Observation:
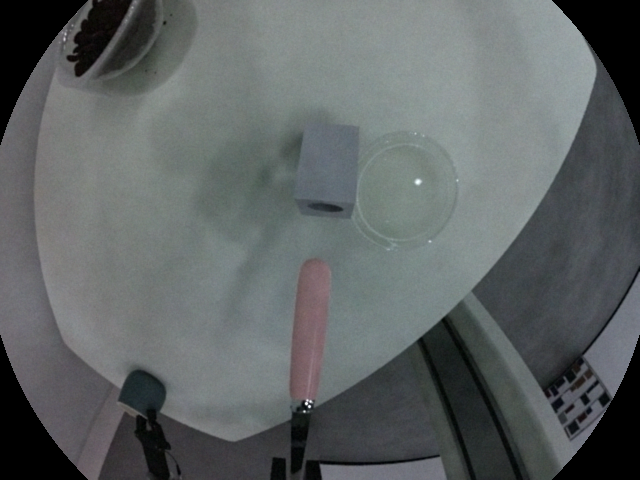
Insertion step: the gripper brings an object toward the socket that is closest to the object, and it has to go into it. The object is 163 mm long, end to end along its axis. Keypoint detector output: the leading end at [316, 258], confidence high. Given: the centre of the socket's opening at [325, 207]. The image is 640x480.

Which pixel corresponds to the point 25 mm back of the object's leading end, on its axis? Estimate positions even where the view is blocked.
[310, 312]
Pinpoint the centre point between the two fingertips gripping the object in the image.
[294, 467]
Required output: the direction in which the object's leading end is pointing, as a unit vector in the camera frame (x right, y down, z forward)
[0.09, -0.92, 0.38]
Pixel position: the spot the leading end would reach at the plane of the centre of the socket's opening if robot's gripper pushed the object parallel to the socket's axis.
[321, 211]
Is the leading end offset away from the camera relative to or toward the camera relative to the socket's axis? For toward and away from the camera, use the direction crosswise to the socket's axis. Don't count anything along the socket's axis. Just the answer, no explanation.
away
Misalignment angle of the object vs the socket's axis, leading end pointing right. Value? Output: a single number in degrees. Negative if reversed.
0
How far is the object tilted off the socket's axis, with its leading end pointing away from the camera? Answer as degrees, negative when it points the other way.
+12
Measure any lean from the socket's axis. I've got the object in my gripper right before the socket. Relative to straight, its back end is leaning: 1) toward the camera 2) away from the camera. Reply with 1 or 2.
1
